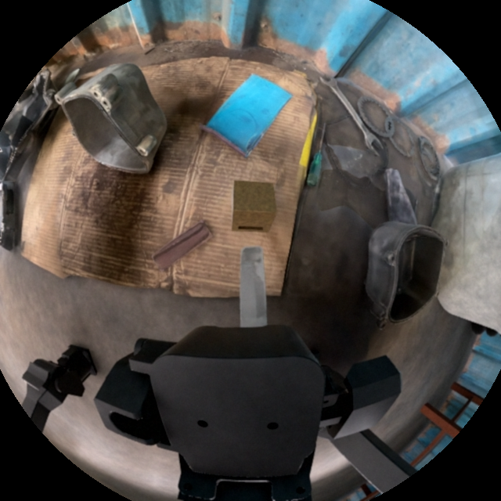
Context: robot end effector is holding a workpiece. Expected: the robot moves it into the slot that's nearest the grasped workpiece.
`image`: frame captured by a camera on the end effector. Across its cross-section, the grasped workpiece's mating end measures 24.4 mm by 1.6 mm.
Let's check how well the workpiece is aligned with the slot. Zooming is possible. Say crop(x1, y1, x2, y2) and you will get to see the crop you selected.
crop(160, 180, 320, 340)
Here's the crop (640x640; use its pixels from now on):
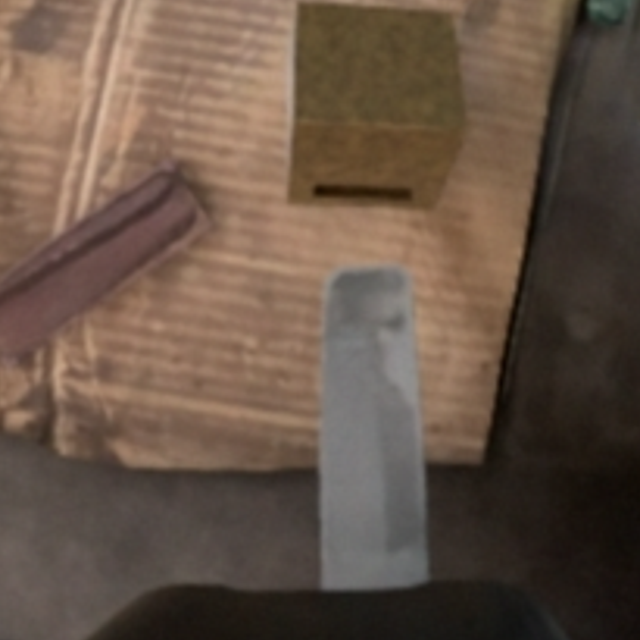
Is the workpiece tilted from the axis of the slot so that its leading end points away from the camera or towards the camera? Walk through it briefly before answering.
If it were straight, the workpiece would be seen about 65° from end-on
It's seen about 69° from end-on
Its back end leans 69 - 65 = 4° away from the camera, so its leading end points towards the camera
Answer: Towards
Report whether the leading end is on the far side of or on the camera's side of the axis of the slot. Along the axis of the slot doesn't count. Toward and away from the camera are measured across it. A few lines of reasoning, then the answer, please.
Leading end at [368, 265], slot at [364, 192]
Gap along the axis ≈ 27.8 mm
Pushed straight in, it lands at [364, 175]
Its miss has a component of 17.4 px towards the camera
Scale that way ≈ 1.83 px/mm
Offset = 17.4 / 1.83 = 9.5 mm
Answer: Camera's side
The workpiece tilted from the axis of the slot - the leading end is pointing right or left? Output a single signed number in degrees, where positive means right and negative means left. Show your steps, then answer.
Leading end at [368, 265]
50 mm back along its center line: [373, 458]
If it were straight, that would be at [375, 455]
The difference has a component of 1.7 px left
At about 4.13 px/mm, that's 1.7 / 4.13 = 0.4 mm
Its back end leans asin(0.4 / 50) = 0° that way
Answer: 0
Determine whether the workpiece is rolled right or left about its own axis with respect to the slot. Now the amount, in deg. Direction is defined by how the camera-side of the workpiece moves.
Left, 13 degrees
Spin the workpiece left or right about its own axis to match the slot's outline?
Right
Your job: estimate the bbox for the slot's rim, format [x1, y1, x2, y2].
[312, 184, 417, 200]
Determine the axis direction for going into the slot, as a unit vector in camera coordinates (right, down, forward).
[-0.03, -0.91, 0.40]
